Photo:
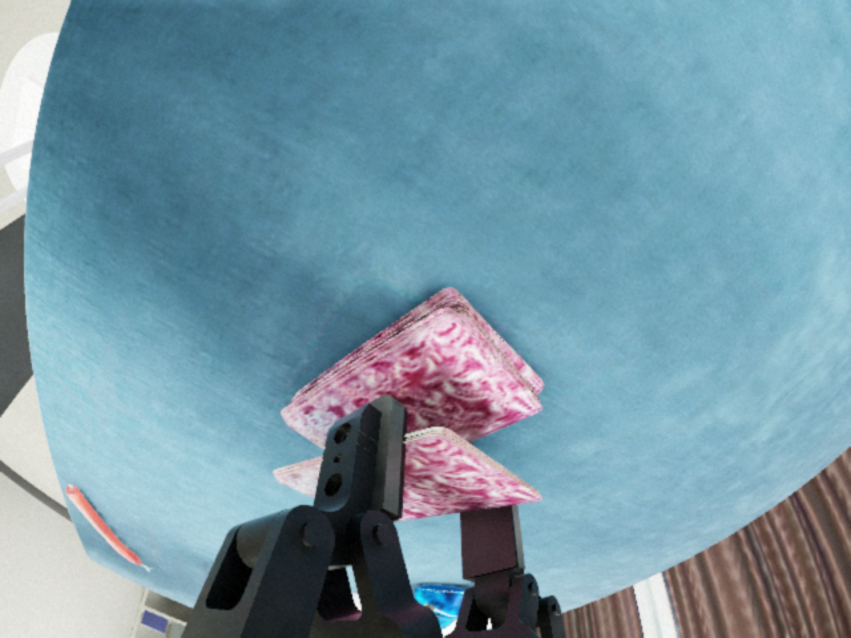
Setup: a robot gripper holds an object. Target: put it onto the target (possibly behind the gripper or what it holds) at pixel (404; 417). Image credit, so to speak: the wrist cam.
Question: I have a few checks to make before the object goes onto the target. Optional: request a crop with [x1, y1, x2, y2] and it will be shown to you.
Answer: [160, 228, 570, 638]
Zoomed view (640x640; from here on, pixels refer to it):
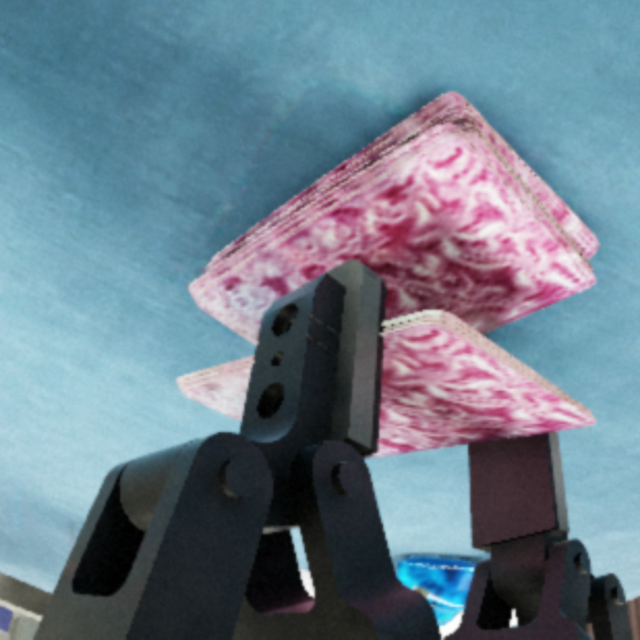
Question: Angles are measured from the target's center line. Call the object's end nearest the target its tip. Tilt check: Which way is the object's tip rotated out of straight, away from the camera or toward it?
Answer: The tip is rotated 11° toward the camera.
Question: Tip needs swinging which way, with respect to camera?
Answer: Away from the camera.
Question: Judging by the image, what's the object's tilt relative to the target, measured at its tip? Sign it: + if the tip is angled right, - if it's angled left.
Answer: 6°
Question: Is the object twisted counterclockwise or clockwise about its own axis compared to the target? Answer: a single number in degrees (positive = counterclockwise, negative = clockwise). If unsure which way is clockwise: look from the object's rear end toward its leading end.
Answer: 1
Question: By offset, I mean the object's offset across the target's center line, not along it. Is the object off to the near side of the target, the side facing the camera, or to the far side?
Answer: far
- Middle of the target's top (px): [382, 294]
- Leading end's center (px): [376, 399]
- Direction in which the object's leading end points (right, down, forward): [0.13, -0.72, 0.69]
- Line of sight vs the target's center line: 49 degrees
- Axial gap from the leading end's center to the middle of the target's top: 25.2 mm
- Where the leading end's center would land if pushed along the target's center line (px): [381, 316]
